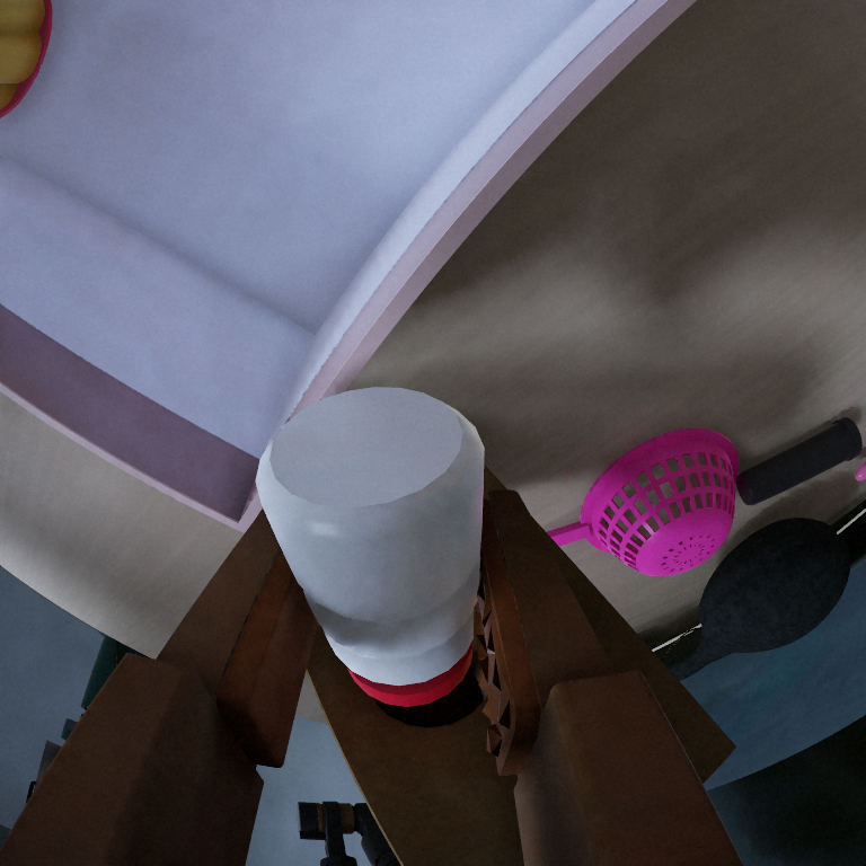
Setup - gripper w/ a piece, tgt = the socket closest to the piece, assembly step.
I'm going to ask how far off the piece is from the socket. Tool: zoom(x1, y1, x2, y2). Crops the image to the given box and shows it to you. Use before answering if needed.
zoom(220, 340, 640, 760)
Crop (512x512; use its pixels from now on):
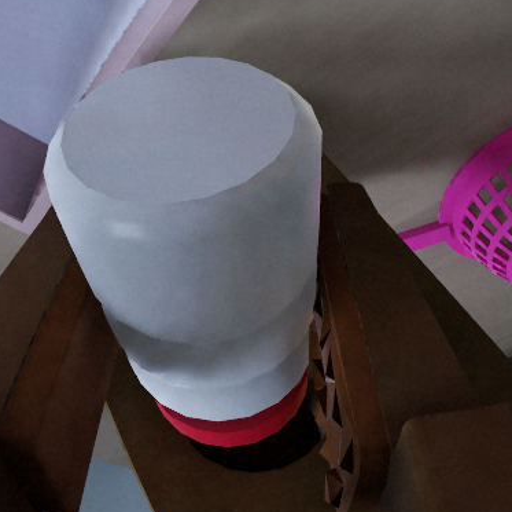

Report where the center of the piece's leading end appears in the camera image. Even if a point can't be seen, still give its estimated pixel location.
(230, 378)

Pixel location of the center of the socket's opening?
(254, 397)

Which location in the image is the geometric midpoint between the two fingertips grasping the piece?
(214, 235)

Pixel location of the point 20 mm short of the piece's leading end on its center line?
(212, 298)

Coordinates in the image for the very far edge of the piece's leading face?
(226, 314)

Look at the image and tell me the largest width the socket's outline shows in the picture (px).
160 px

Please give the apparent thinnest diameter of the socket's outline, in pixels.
142 px

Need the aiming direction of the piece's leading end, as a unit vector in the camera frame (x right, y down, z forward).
[0.05, 0.80, 0.59]

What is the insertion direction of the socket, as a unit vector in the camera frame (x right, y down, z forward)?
[0.00, 0.78, 0.63]

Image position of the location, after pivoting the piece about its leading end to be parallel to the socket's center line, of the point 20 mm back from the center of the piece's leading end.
(221, 305)

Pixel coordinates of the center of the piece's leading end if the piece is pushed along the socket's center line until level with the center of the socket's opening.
(234, 403)

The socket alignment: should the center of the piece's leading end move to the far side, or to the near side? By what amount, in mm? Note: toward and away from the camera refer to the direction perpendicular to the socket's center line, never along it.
Far side, 1 mm

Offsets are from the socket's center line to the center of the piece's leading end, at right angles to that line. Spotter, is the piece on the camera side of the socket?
Yes

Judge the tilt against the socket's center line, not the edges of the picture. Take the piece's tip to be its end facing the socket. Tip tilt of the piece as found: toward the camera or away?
As found, the tip is tilted 3° toward the camera.

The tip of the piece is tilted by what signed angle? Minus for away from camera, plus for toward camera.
+3°

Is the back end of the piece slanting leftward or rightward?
It slants leftward.

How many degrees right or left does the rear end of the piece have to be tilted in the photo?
3° right.
